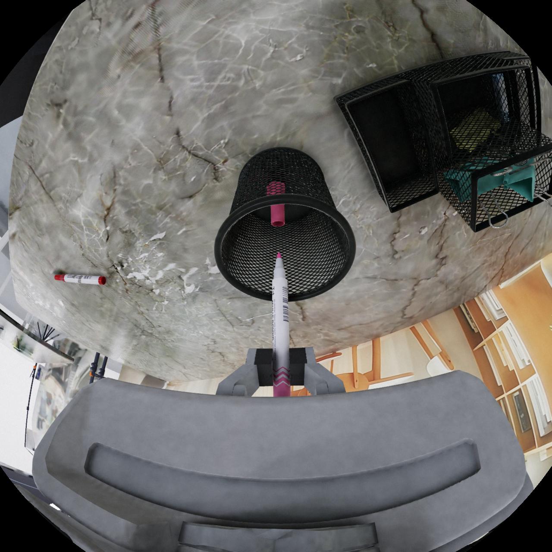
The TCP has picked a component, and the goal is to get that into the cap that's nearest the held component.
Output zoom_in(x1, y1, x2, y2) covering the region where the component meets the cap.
zoom_in(240, 210, 340, 310)
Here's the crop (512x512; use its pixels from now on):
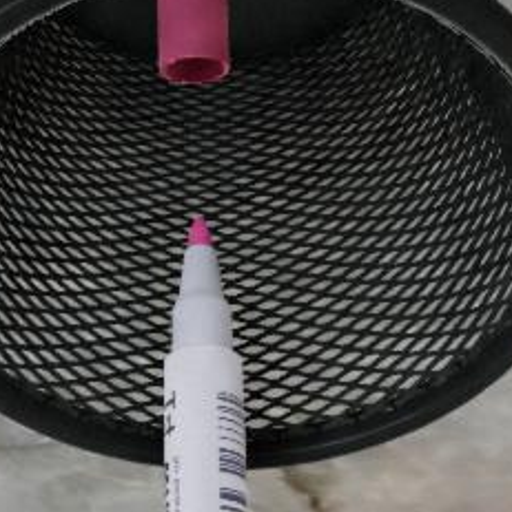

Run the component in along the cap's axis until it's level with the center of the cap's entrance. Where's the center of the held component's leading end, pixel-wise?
[194, 73]

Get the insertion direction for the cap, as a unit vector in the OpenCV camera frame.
[-0.03, -0.98, 0.19]

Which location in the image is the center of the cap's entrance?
[194, 69]

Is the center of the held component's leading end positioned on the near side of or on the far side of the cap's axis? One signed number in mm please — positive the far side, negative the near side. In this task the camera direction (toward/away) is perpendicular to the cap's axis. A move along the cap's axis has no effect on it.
1.5

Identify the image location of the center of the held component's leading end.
[199, 217]

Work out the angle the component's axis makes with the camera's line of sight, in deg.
55.9°

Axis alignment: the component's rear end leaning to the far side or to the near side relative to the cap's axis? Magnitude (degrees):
near side, 17.1°

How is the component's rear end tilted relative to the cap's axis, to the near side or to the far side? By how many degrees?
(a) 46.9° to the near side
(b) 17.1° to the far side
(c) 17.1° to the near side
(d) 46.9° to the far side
c
